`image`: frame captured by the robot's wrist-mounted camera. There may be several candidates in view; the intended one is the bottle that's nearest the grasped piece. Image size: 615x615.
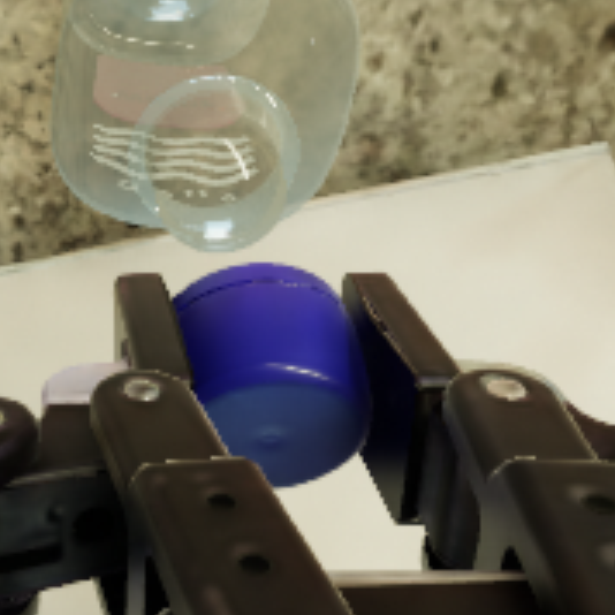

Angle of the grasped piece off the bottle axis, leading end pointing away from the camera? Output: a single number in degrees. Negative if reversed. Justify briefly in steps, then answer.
Leading end at (249, 325)
20 mm back along its center line: (268, 429)
If it were straight, that would be at (265, 403)
The difference has a component of 28.2 px away from the camera
At about 5.64 px/mm, that's 28.2 / 5.64 = 5.0 mm
Its tail end leans asin(5.0 / 20) = 14° that way, so its leading end points towards the camera
So: -14
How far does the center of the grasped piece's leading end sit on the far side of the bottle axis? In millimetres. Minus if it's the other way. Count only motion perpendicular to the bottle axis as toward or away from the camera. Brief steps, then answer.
Leading end at (249, 325), bottle at (221, 198)
Gap along the axis ≈ 37.1 mm
Pushed straight on, it lands at (225, 215)
Its miss has a component of 17.9 px away from the camera
Scale that way ≈ 4.86 px/mm
Offset = 17.9 / 4.86 = 3.7 mm
So: 3.7
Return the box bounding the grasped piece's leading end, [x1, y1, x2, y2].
[155, 258, 344, 385]
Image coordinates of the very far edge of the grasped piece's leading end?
(261, 383)
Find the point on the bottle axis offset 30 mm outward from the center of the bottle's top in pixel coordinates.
(239, 282)
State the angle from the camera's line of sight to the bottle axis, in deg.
27
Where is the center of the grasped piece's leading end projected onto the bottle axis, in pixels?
(244, 306)
